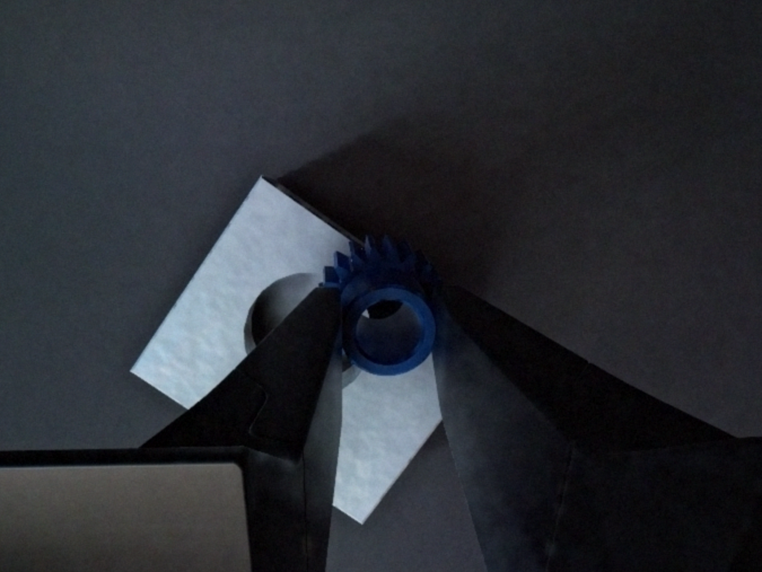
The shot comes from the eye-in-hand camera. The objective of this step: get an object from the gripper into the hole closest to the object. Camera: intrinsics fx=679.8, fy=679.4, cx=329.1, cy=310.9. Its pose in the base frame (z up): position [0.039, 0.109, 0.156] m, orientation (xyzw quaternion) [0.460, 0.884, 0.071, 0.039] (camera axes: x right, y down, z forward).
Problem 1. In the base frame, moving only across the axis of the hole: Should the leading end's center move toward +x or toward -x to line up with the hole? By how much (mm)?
+x, 15.0 mm
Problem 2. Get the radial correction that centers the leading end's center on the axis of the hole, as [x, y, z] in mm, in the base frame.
[15.0, -5.5, 0.0]
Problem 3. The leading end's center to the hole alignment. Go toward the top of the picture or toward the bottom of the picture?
Down
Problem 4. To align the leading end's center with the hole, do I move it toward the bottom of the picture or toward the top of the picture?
Down
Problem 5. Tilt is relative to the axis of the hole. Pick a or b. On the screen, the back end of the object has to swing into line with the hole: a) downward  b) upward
b
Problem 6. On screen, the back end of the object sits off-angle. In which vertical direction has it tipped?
Down
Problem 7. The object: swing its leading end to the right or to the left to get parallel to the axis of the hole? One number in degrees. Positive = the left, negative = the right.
-1
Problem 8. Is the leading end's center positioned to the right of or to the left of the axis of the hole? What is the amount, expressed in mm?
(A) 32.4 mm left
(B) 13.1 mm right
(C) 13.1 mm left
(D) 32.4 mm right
B
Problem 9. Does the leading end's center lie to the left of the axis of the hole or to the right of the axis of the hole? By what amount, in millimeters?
Right, 13.1 mm
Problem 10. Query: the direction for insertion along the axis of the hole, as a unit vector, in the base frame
[0.00, 0.00, -1.00]
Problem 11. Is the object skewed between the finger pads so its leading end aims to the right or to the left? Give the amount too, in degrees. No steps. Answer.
0 deg
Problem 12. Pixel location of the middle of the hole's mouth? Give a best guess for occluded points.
(308, 336)
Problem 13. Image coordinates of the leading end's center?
(377, 292)
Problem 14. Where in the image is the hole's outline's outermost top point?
(307, 272)
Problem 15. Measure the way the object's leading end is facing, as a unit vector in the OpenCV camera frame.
[-0.01, -0.33, 0.94]
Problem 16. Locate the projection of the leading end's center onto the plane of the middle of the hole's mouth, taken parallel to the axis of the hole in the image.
(376, 290)
